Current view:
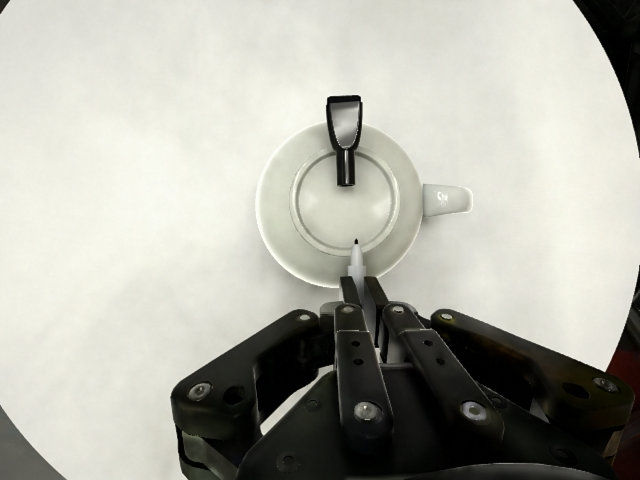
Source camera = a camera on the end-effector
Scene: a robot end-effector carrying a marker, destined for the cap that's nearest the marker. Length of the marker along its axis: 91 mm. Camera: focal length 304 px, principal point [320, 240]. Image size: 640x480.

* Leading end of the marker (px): [356, 237]
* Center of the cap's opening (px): [346, 185]
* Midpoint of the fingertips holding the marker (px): [356, 292]
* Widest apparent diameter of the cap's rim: 14 px
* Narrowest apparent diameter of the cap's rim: 2 px
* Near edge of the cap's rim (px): [346, 184]
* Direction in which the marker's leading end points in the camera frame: [0.00, -1.00, 0.10]
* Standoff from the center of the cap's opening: 28.9 mm
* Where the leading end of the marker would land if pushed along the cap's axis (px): [354, 186]
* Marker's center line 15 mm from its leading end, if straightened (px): [357, 263]

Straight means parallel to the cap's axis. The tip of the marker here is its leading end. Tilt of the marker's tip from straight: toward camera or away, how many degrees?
Away, 8.4°

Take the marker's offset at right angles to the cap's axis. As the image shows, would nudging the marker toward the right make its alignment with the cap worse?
Yes

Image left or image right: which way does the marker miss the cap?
Image right

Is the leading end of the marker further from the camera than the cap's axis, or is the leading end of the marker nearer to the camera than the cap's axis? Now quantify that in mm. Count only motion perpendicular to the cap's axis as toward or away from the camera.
Can't tell exactly from this view: probably between 0.0 mm and 18.0 mm further. I'd look again from closer, or from another side.
